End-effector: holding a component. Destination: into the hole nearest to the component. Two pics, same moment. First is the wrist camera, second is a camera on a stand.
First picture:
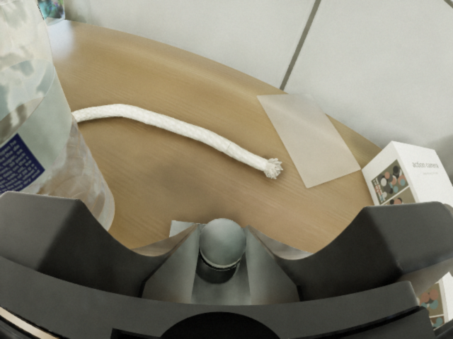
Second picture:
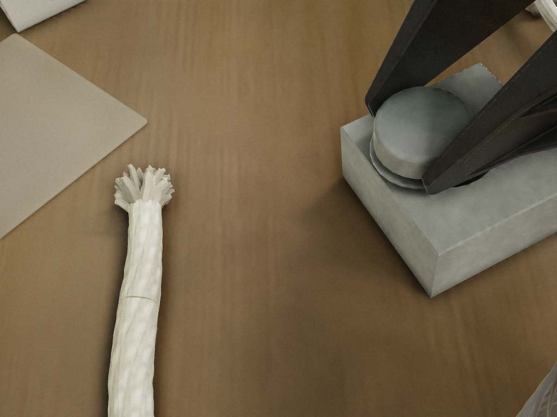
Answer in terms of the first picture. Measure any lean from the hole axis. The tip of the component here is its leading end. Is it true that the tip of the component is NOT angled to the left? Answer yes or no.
yes

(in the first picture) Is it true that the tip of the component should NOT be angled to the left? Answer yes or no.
no

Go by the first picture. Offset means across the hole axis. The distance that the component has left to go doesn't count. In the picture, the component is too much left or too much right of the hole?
Too much right

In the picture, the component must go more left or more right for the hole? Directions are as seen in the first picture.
More left

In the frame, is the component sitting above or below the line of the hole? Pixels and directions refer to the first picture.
Above

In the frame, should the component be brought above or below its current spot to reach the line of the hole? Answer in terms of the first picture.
Below
